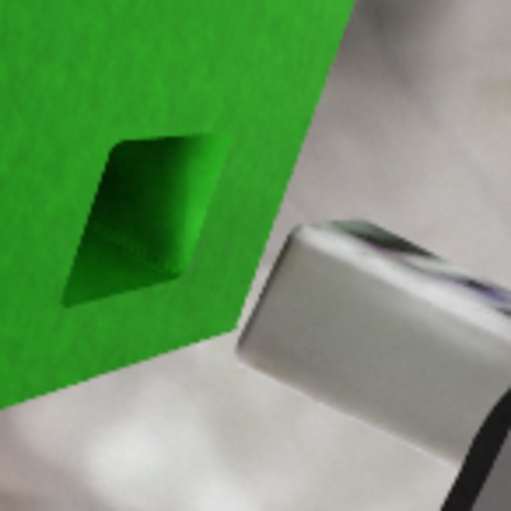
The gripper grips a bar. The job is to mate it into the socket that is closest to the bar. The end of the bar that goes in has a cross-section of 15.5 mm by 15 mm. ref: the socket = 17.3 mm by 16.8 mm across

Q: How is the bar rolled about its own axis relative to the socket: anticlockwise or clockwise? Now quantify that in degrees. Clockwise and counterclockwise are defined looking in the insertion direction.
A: clockwise, 8°
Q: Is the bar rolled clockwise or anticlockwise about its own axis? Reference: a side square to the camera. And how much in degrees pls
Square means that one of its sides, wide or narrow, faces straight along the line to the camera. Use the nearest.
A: anticlockwise, 16°
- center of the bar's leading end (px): [293, 282]
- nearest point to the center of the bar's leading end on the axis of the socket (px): [280, 278]
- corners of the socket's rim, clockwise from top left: [112, 141], [235, 130], [183, 277], [57, 310]
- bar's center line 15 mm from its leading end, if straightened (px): [431, 350]
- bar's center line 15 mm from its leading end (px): [436, 351]
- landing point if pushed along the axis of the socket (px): [166, 220]
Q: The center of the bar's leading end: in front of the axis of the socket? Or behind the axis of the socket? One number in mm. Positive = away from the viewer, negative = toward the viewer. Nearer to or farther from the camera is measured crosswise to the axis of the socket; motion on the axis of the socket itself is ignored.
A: 2.8
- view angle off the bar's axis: 73°
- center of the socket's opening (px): [151, 215]
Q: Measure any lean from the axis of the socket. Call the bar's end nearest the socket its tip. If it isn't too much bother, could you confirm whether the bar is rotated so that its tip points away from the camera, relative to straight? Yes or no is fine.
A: No
